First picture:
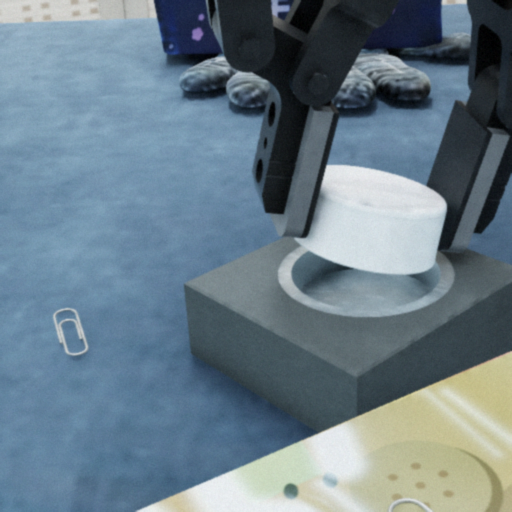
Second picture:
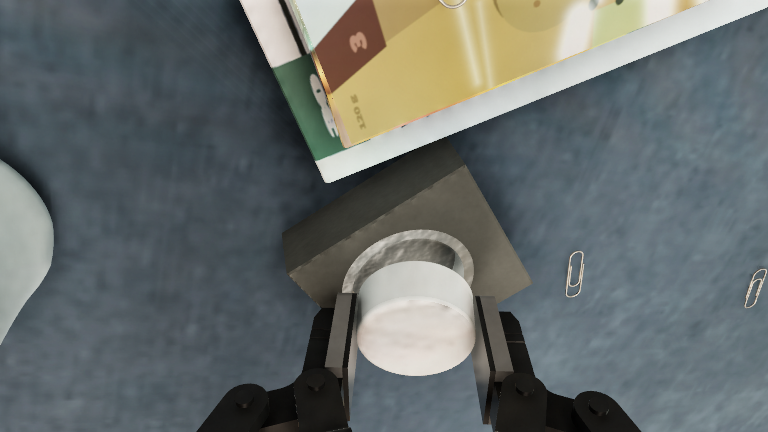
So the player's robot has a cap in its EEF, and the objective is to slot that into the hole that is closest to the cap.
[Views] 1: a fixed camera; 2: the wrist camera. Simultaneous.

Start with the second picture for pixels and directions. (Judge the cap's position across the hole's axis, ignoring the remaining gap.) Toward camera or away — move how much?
2 mm toward the camera.
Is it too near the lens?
No
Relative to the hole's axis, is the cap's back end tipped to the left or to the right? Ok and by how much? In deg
left, 15°
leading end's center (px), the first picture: x=362, y=245
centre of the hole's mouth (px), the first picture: x=365, y=271
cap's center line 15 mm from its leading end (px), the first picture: x=374, y=194
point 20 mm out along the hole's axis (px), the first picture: x=365, y=206
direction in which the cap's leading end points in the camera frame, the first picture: [-0.18, 0.92, 0.35]
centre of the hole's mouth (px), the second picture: x=409, y=284
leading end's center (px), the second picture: x=415, y=302
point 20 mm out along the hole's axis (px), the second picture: x=424, y=324
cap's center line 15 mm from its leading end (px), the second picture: x=415, y=335
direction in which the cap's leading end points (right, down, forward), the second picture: [0.03, -0.62, 0.78]
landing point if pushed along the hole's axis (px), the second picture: x=409, y=288
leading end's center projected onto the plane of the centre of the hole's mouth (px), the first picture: x=362, y=268
